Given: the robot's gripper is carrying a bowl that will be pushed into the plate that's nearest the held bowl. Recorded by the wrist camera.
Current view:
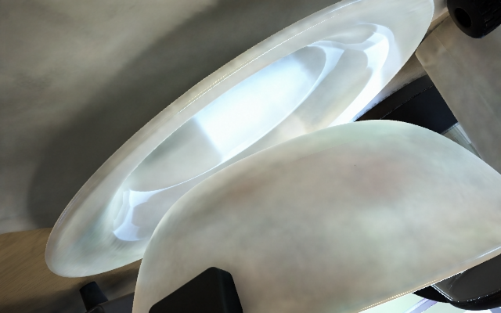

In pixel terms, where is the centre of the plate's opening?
(264, 142)
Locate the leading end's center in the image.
(279, 164)
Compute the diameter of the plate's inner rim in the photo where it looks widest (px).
395 px
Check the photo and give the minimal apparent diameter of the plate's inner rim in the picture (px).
93 px
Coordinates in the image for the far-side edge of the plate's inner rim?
(280, 165)
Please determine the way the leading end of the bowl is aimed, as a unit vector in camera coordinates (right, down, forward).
[-0.35, -0.91, 0.22]
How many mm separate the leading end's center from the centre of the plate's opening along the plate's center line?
13.4 mm
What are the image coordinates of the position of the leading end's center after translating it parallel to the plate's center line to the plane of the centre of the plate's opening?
(258, 134)
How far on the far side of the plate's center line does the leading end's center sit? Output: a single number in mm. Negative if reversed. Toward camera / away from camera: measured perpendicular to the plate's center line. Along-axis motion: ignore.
-16.8
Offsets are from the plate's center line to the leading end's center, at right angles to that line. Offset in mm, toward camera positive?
16.8 mm
